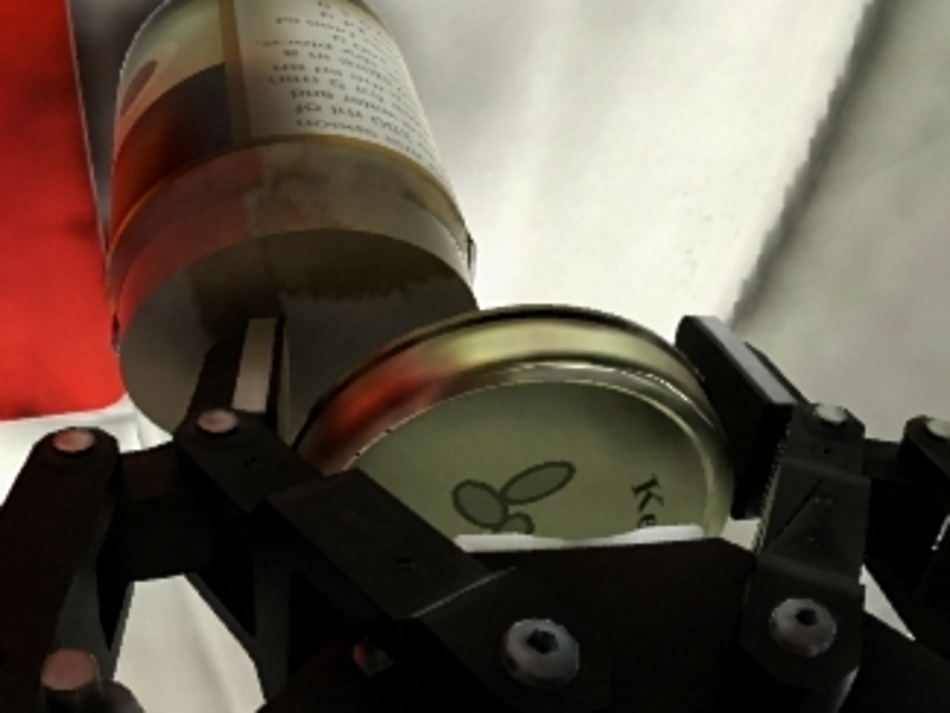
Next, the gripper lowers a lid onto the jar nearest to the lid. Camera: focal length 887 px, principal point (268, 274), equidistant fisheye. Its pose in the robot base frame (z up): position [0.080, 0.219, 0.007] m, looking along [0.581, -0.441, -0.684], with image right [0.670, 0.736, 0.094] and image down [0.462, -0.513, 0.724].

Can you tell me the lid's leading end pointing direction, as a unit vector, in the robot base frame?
[0.31, -0.10, -0.95]

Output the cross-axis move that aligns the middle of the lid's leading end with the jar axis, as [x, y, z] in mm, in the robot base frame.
[-18.0, -23.6, 0.0]

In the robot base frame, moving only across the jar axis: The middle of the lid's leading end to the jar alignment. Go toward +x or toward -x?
-x

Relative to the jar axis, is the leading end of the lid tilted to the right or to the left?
Right

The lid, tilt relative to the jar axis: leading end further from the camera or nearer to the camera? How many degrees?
Further, 19 degrees

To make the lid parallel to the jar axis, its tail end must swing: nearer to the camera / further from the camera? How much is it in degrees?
Further, 19 degrees

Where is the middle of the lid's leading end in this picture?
(505, 497)

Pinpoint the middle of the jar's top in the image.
(302, 362)

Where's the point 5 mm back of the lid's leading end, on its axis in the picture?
(510, 518)

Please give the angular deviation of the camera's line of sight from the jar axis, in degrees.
53 degrees

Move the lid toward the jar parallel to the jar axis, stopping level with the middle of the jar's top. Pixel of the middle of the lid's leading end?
(460, 340)

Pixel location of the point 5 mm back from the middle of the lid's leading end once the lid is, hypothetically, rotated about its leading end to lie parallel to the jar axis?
(512, 523)
